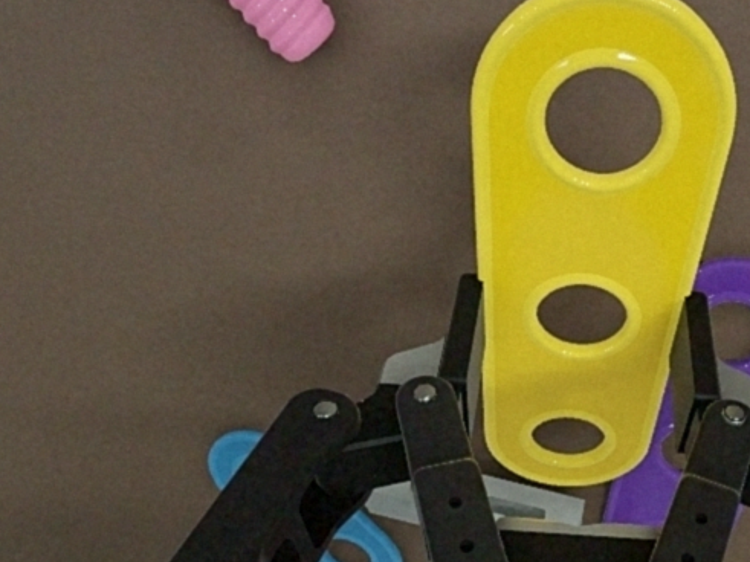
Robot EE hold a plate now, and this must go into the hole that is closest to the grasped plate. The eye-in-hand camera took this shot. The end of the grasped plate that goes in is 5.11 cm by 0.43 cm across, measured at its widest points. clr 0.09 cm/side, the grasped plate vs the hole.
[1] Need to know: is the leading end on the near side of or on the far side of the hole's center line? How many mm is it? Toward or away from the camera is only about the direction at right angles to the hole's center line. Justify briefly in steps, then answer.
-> Leading end at [563, 481], hole at [477, 500]
Gap along the axis ≈ 28.1 mm
Pushed straight in, it lands at [561, 508]
Its miss has a component of 16.1 px to the near side
Scale that way ≈ 2.49 px/mm
Offset = 16.1 / 2.49 = 6.5 mm
Answer: 6.5 mm to the near side

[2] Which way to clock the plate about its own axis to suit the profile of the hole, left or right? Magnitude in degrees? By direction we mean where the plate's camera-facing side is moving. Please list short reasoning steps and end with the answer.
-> Across its leading end, its midline runs from [538, 480] to [587, 483]
Matched to the hole, that would run from [539, 476] to [587, 487]
So it's rolled about 12° right
Answer: 12° left

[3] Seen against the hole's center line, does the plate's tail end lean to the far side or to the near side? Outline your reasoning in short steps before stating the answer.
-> Leading end at [563, 481]
50 mm back along its center line: [573, 387]
If it were straight, that would be at [567, 417]
The difference has a component of 31.3 px to the far side
At about 3.12 px/mm, that's 31.3 / 3.12 = 10.0 mm
Its tail end leans asin(10.0 / 50) = 12° that way, so its leading end points to the near side
Answer: Far side

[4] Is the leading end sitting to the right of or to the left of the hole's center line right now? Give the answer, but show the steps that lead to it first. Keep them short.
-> Leading end at [563, 481], hole at [477, 500]
Gap along the axis ≈ 28.1 mm
Pushed straight in, it lands at [561, 508]
Its miss has a component of 82.6 px right
Scale that way ≈ 2.65 px/mm
Offset = 82.6 / 2.65 = 31.2 mm
Answer: Right

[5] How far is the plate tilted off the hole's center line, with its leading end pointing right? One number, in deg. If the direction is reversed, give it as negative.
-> -3

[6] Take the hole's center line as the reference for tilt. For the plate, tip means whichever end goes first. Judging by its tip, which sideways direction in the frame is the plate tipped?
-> Left

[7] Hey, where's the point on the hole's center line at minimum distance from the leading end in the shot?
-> [470, 473]
